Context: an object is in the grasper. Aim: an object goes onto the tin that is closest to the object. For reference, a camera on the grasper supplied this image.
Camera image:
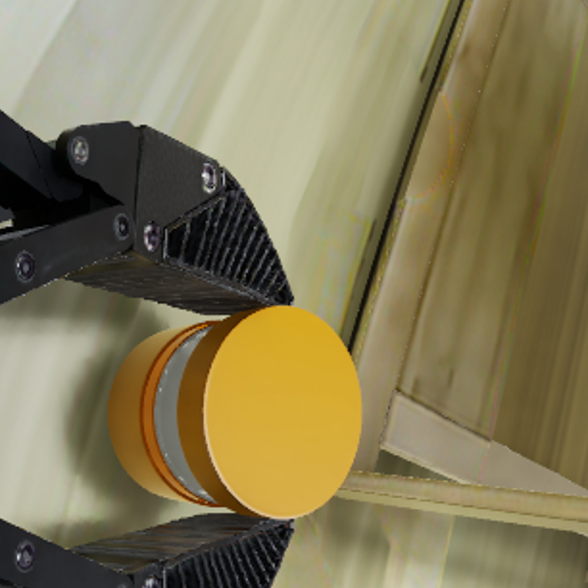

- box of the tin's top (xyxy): [152, 321, 306, 506]
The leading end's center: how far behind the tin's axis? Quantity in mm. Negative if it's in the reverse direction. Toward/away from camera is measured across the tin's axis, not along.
-2.1
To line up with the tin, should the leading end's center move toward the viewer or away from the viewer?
away
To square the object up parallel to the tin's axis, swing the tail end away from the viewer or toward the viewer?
toward
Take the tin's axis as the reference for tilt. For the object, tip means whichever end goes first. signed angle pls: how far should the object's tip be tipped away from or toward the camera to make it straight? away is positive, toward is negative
+6°
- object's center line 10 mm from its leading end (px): (287, 412)
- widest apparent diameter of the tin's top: 185 px
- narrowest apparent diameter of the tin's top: 154 px
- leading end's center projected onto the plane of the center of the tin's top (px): (228, 412)
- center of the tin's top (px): (234, 413)
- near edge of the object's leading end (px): (176, 413)
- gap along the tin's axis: 16.5 mm
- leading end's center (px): (261, 412)
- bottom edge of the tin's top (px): (235, 506)
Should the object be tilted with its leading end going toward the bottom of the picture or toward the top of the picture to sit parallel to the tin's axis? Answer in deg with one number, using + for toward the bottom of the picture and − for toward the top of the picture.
-1
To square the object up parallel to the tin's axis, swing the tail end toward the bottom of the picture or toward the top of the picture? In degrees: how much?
1° down
